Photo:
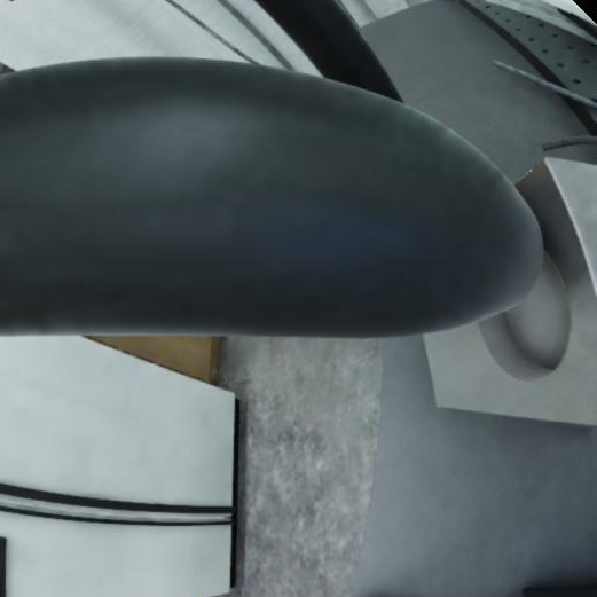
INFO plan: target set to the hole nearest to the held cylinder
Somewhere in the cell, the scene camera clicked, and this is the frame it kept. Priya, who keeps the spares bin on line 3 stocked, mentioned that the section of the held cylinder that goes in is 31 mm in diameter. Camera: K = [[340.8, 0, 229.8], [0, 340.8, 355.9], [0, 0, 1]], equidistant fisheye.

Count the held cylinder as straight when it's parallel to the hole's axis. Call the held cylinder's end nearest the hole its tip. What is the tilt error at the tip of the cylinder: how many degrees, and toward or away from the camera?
13° away from the camera
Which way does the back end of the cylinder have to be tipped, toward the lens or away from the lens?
Away from the lens
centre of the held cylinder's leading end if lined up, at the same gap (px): [502, 311]
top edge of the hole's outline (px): [500, 234]
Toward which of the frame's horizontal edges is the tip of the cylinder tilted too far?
Toward the bottom edge
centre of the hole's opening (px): [516, 308]
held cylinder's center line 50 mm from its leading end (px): [277, 203]
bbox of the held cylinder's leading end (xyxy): [459, 195, 546, 311]
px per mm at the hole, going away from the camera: 2.8
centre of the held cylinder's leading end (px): [499, 252]
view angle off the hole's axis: 46 degrees
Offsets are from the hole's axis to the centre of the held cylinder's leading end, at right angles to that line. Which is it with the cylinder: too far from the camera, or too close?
Too close to the camera, 3.1 mm.
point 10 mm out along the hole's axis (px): [485, 315]
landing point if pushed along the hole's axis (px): [513, 250]
